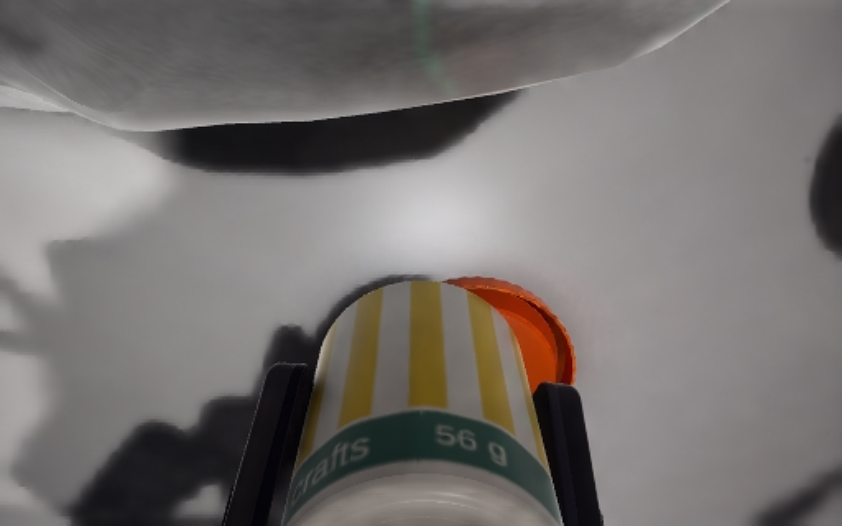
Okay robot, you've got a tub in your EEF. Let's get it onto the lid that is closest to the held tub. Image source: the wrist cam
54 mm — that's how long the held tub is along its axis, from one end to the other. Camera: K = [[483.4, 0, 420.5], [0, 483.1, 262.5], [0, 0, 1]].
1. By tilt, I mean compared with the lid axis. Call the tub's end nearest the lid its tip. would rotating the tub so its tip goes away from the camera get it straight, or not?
no

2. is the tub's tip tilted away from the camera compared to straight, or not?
yes

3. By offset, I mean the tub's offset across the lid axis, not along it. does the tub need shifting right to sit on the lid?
yes

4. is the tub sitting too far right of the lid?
no

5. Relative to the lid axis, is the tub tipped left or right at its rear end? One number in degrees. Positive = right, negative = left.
0

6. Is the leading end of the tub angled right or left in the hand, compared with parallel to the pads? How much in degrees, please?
1° left

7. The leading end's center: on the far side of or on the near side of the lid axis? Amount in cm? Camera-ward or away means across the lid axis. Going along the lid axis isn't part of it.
0.8 cm to the near side

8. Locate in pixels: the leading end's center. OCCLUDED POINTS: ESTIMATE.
(420, 377)

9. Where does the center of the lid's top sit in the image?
(471, 382)

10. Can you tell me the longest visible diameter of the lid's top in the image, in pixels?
172

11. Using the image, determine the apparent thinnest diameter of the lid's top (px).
139

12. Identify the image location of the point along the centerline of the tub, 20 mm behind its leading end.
(421, 433)

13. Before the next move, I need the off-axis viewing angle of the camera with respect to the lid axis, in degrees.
38

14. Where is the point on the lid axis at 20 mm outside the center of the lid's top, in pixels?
(482, 442)

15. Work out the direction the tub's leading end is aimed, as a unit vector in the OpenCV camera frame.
[0.00, -0.29, 0.96]

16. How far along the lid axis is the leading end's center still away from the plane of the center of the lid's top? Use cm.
0.7 cm

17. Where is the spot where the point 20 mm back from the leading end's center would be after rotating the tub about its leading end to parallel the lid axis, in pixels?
(422, 443)

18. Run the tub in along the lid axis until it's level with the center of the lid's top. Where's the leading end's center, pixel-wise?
(420, 358)

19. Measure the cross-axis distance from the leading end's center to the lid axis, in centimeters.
1.5

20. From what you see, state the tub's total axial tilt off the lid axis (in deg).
7
